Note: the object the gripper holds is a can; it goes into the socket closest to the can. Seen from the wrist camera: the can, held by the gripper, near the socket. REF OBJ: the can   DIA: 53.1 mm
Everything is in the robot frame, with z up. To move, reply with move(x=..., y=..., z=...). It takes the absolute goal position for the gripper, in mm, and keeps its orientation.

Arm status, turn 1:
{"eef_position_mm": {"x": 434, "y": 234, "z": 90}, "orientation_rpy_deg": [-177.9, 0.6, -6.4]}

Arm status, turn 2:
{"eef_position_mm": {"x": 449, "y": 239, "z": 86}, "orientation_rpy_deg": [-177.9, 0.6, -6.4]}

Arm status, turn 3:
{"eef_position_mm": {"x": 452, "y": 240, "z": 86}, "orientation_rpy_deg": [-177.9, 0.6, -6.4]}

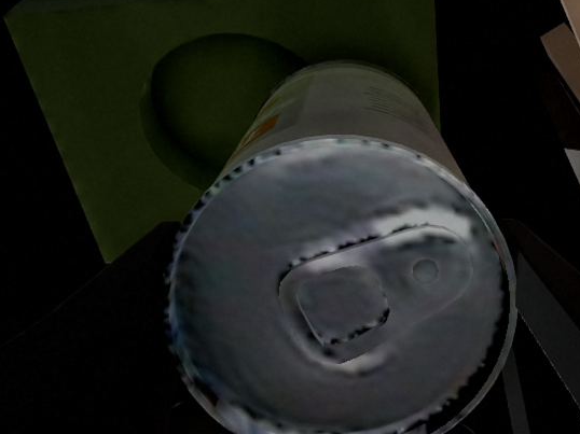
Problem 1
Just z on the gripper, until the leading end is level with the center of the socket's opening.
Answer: move(x=452, y=240, z=76)
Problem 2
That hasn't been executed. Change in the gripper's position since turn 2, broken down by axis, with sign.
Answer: {"x": 3, "y": 1, "z": 0}
